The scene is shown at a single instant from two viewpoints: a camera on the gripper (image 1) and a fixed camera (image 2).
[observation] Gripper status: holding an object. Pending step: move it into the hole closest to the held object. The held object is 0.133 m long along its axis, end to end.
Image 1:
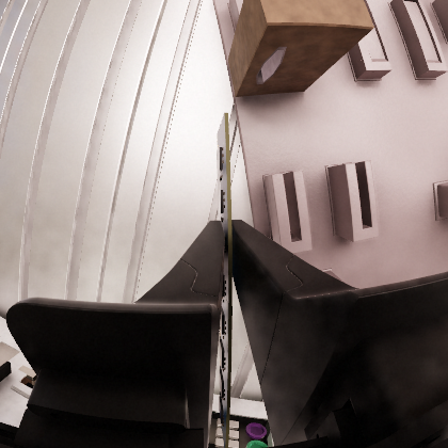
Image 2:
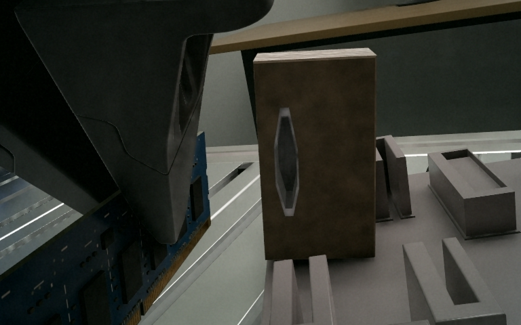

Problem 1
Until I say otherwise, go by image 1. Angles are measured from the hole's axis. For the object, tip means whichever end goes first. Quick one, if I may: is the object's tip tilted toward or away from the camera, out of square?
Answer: Away
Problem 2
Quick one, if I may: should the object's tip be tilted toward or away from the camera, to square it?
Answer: Toward
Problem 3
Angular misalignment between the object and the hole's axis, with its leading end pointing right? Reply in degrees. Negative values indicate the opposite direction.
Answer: 6
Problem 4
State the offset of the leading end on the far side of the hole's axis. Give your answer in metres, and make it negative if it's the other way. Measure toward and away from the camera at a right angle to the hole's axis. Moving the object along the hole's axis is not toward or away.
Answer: -0.0088
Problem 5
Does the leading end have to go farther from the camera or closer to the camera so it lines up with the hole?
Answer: Farther
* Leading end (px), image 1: (221, 124)
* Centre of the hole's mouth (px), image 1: (269, 68)
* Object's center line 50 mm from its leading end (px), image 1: (225, 259)
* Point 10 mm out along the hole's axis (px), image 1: (274, 90)
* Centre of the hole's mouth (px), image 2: (286, 163)
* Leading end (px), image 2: (205, 178)
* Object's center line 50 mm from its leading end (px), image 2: (142, 245)
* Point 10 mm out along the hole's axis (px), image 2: (285, 173)
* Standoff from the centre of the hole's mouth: 0.0226 m
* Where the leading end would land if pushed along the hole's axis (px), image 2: (216, 157)
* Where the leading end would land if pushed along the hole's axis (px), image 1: (212, 69)
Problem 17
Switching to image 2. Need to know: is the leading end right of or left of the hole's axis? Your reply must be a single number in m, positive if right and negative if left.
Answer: -0.0240
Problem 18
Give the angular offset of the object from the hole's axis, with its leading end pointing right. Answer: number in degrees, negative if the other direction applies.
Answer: 8
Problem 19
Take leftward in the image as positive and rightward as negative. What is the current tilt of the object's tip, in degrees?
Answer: -8°
